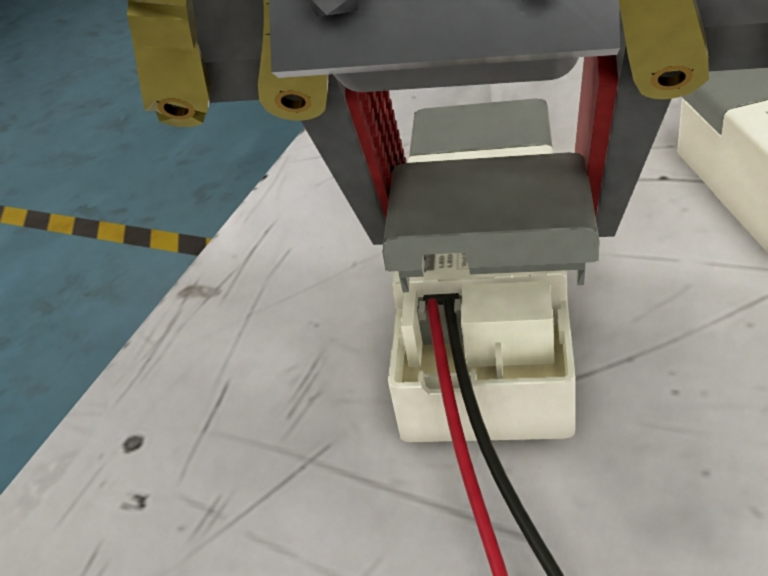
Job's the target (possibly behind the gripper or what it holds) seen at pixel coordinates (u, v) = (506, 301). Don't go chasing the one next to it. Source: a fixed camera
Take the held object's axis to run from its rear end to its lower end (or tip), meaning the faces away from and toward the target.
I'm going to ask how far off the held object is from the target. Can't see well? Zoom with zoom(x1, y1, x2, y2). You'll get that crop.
zoom(340, 110, 650, 420)
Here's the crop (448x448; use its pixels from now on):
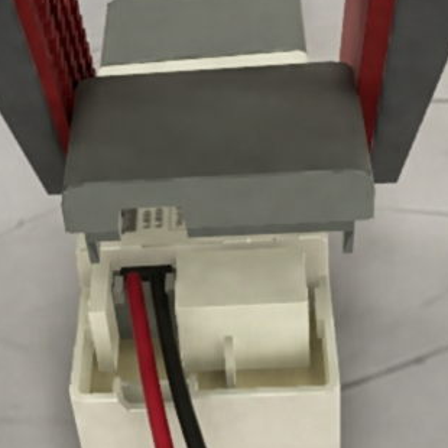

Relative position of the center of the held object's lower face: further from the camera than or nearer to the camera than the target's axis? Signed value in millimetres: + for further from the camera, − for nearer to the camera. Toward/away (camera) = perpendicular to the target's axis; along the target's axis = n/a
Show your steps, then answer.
Lower end at (218, 211), target at (240, 276)
Gap along the axis ≈ 15.9 mm
Pushed straight on, it lands at (225, 291)
Its miss has a component of 13.5 px nearer to the camera
Scale that way ≈ 4.47 px/mm
Offset = 13.5 / 4.47 = 3.0 mm
So: -3.0

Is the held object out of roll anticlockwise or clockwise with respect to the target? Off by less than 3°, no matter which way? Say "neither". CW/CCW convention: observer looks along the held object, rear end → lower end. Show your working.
Across its lower end, its midline runs from (95, 217) to (345, 205)
Matched to the target, that would run from (95, 217) to (345, 204)
So it's rolled about 0°
So: neither

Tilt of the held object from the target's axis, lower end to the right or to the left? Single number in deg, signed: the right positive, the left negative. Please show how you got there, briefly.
Lower end at (218, 211)
10 mm back along its center line: (215, 156)
If it were straight, that would be at (213, 155)
The difference has a component of 1.5 px to the right
At about 7.29 px/mm, that's 1.5 / 7.29 = 0.2 mm
Its rear end leans asin(0.2 / 10) = 1° that way, so its lower end points to the left
So: -1

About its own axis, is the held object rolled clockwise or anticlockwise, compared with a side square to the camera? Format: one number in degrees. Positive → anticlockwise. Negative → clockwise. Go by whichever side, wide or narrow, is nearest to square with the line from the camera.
-2

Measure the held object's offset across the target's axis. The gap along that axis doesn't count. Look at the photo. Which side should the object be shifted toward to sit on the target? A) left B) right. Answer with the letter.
B

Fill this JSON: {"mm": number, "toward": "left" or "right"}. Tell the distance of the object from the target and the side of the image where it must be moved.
{"mm": 2.4, "toward": "right"}

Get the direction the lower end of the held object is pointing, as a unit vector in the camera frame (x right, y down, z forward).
[0.13, 0.74, 0.66]

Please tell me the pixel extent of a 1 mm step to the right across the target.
6.6

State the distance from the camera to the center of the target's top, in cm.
18.9 cm
